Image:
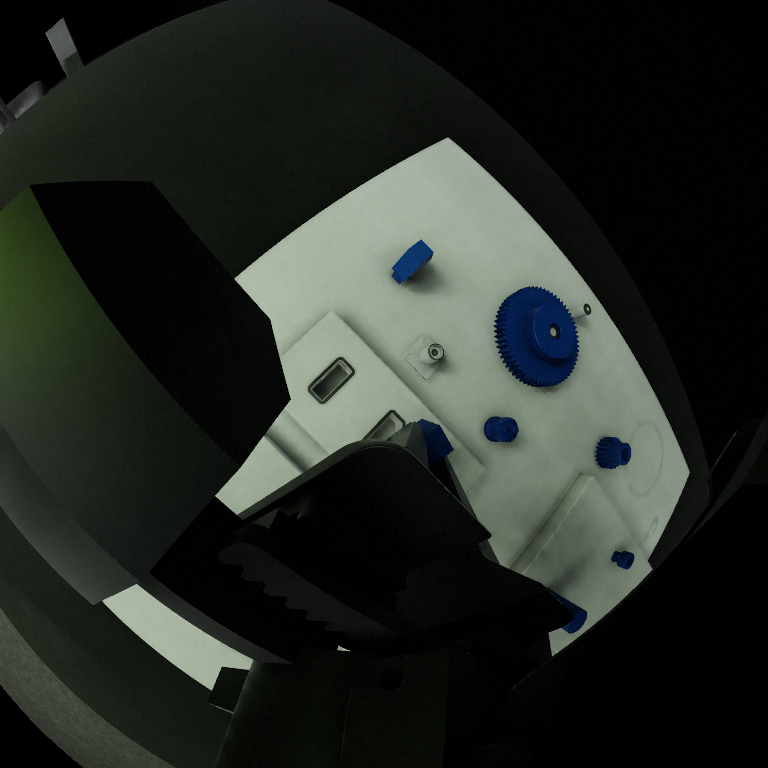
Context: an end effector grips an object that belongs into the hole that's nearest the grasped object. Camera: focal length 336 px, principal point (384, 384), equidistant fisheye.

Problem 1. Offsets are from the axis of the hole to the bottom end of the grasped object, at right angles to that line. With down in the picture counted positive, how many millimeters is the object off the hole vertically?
1.3 mm

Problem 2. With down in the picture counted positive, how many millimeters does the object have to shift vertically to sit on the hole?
-1.3 mm

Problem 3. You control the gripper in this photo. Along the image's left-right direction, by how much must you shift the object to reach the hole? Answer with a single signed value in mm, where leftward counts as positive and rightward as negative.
+2.5 mm

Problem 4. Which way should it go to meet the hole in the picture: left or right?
Left

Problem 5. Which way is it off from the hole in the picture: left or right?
Right
